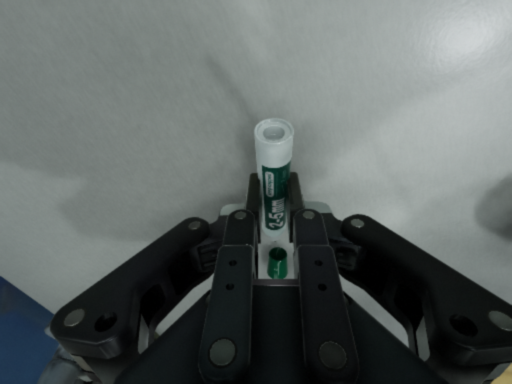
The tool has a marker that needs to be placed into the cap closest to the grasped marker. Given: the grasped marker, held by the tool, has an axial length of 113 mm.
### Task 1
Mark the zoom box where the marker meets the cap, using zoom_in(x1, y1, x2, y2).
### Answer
zoom_in(230, 190, 330, 290)
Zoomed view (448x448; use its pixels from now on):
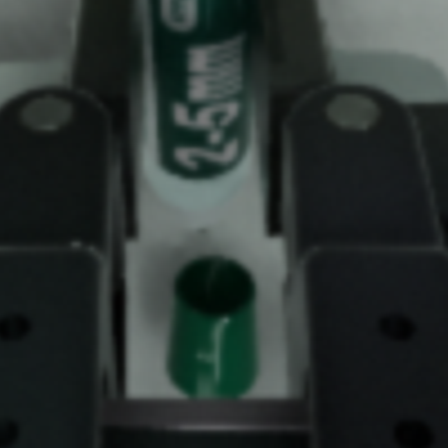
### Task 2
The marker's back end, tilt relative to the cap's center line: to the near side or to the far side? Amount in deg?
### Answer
near side, 18°
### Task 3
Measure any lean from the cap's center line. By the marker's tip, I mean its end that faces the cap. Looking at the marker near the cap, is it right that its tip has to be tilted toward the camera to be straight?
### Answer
Yes
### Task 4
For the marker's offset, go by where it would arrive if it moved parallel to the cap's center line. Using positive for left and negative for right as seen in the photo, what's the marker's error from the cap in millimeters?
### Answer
+3 mm
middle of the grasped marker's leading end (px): (201, 221)
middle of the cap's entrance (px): (214, 286)
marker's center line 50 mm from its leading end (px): (202, 69)
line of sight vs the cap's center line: 41°
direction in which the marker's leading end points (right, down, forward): [0.06, 0.59, 0.81]
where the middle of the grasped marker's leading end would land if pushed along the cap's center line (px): (200, 286)
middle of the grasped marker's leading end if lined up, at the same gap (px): (216, 221)
